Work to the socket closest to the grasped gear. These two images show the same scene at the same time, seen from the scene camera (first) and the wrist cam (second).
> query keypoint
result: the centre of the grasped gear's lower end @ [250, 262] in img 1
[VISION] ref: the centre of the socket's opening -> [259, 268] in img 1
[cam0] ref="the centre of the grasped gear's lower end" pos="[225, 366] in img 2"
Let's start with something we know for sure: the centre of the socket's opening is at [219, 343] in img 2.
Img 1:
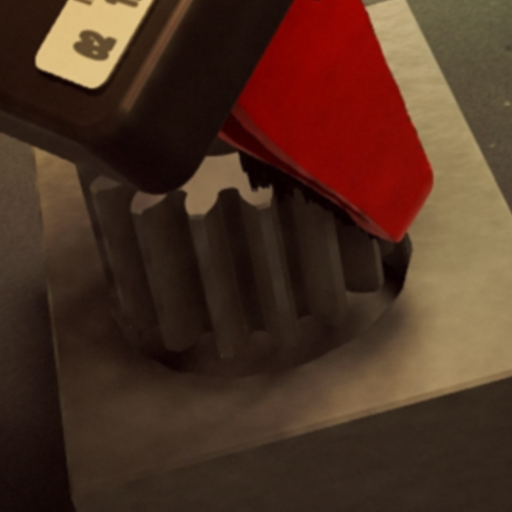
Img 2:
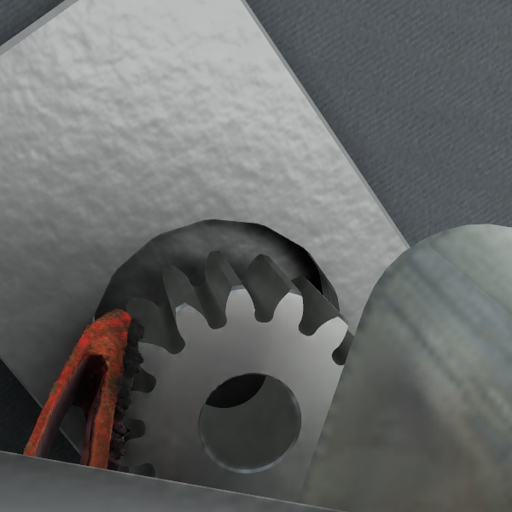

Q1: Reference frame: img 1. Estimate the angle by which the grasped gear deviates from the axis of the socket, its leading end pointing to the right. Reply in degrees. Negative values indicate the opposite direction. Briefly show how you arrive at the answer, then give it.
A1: Leading end at [250, 262]
20 mm back along its center line: [228, 153]
If it were straight, that would be at [221, 156]
The difference has a component of 7.4 px to the right
At about 7.08 px/mm, that's 7.4 / 7.08 = 1.0 mm
Its rear end leans asin(1.0 / 20) = 3° that way, so its leading end points to the left
Answer: -3
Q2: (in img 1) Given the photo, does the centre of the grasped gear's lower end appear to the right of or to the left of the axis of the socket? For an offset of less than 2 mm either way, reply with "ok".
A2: ok
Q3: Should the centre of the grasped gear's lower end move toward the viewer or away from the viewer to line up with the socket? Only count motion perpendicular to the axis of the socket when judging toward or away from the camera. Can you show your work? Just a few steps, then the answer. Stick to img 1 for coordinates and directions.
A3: Img 1: leading end at [250, 262], socket at [259, 268]
Img 2: leading end at [225, 366], socket at [219, 343]
Let g be the gap along the axis, d the offset away from img 1's camera, and s the offset to the right in img 1
s ≈ -1.0 mm
In img 1 it looks 1.1 mm out along the axis: 0.77 g + 0.64 d = 1.1
In img 2 it looks 4.2 mm out along the axis: 0.37 g - 0.88 d - 0.3 s = 4.2
Solving: g = 3.8 mm, d = -2.8 mm
Answer: away
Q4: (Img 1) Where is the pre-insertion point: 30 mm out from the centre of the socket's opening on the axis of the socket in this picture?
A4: [216, 108]
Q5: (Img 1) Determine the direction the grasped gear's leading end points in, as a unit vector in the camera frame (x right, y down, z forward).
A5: [0.16, 0.79, 0.59]
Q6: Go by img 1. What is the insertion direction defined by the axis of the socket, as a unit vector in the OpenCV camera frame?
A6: [0.21, 0.77, 0.60]
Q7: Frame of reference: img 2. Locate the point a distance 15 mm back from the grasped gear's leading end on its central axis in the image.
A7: [239, 397]
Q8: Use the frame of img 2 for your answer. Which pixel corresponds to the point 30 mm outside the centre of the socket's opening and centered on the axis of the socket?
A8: [240, 415]
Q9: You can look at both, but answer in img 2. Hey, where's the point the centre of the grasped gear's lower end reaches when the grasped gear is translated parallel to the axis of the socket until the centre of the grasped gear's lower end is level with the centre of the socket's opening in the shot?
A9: [223, 358]
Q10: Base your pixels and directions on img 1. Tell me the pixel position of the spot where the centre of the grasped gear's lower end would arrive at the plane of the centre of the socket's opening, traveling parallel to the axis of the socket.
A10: [256, 281]
